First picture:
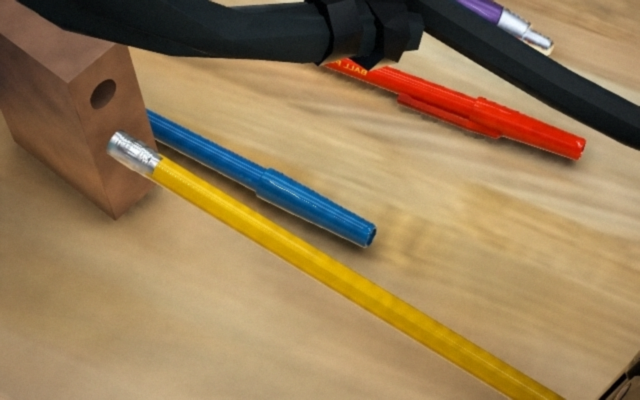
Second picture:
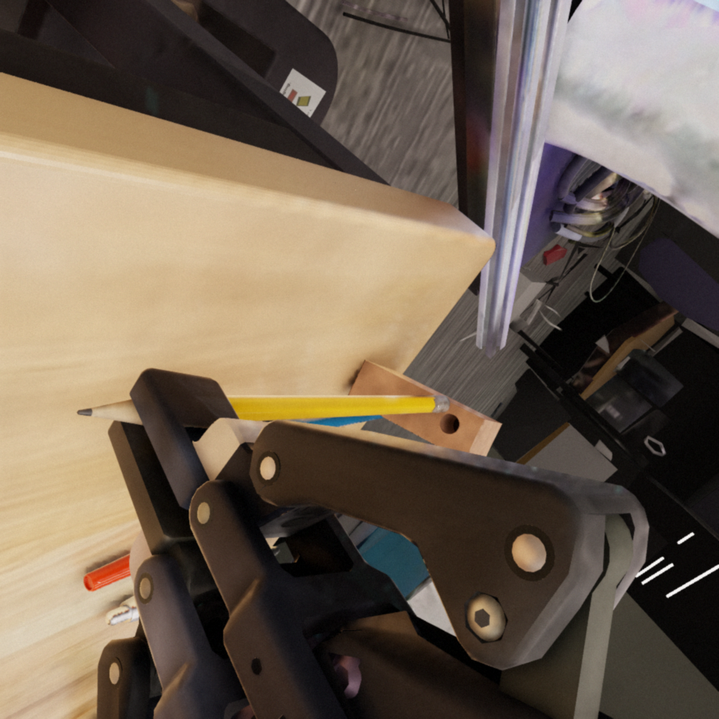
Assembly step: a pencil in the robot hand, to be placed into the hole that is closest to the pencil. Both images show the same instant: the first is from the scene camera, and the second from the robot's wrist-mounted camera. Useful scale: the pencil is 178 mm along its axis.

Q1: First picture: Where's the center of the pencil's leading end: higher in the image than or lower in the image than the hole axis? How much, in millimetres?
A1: 8 mm lower

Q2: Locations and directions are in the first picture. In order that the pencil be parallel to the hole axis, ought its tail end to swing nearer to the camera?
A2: yes

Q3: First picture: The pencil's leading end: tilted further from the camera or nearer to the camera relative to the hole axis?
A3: nearer

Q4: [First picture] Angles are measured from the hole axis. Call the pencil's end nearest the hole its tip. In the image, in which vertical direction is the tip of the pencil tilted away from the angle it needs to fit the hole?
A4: Down
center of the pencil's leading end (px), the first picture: [115, 142]
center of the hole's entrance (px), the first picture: [103, 94]
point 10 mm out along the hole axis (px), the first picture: [127, 112]
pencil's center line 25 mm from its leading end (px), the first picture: [189, 187]
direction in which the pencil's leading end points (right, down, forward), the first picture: [-0.83, -0.50, 0.25]
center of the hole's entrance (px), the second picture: [449, 423]
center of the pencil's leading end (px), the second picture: [442, 403]
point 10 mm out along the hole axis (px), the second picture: [444, 422]
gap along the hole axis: 12 mm
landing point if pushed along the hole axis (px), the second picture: [448, 405]
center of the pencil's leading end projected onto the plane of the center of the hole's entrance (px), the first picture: [86, 120]

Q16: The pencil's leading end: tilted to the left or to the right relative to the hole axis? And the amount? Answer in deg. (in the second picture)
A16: 11 degrees right

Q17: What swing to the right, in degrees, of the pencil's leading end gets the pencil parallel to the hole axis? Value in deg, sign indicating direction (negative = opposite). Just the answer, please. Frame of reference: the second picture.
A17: -11

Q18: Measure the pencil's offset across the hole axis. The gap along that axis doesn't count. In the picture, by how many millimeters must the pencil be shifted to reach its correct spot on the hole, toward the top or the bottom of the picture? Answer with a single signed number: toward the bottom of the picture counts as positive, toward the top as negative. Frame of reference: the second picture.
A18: +9 mm

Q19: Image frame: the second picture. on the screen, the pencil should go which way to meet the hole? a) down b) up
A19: a
